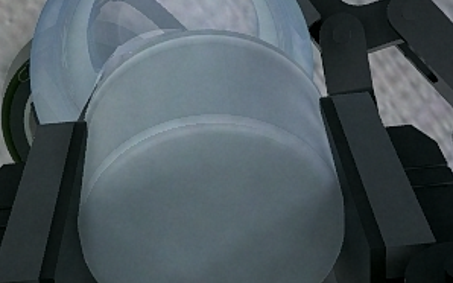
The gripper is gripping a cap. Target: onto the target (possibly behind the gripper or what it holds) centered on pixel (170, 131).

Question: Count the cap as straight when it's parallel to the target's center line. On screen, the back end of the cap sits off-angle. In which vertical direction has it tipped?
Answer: Down
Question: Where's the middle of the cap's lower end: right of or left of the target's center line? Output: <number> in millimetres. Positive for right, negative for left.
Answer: 5.1
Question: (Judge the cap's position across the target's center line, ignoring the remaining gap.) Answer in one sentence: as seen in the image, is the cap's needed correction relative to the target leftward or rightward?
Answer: Its needed correction is leftward.
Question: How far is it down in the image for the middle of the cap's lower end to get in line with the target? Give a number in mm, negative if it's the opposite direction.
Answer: 0.0
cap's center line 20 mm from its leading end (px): (212, 229)
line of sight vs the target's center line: 11°
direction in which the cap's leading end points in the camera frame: [-0.03, -0.56, 0.83]
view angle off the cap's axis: 32°
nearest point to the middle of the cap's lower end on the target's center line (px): (169, 141)
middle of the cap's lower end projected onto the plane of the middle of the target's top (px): (204, 131)
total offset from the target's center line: 5.1 mm
